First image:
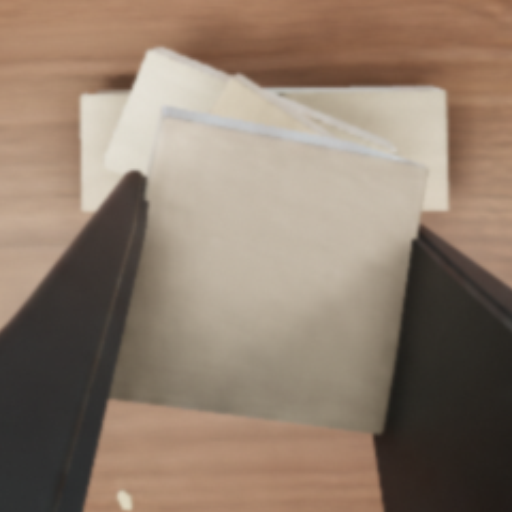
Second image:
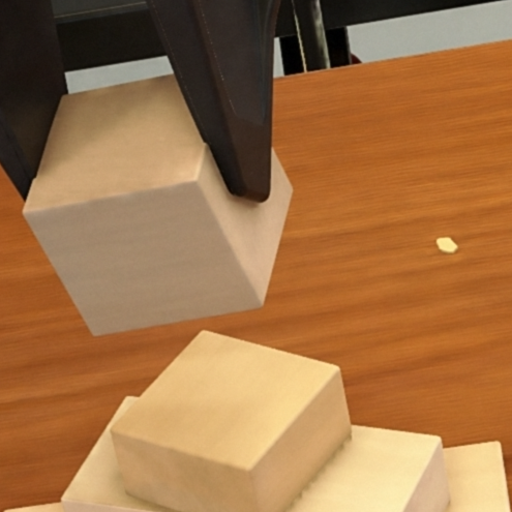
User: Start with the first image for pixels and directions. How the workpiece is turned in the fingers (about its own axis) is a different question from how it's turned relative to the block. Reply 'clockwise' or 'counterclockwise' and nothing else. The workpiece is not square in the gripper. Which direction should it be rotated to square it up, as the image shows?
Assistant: counterclockwise
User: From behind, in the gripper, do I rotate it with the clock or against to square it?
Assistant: against
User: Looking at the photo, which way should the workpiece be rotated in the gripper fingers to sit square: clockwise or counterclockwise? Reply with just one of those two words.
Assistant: counterclockwise
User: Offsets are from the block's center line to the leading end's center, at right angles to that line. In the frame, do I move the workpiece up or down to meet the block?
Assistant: down
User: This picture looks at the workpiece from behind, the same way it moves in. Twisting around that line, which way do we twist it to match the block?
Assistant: Clockwise.
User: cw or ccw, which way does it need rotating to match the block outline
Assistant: cw
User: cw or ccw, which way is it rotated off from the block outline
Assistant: ccw
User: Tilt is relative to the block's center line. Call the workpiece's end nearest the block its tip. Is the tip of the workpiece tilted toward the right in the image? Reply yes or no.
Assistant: no
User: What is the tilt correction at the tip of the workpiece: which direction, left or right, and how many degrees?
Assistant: Right, 12.3°
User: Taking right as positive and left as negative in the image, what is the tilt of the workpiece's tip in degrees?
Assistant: -12.3°
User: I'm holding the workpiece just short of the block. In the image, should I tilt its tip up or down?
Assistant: Up
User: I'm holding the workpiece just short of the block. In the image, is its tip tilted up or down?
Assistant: Down
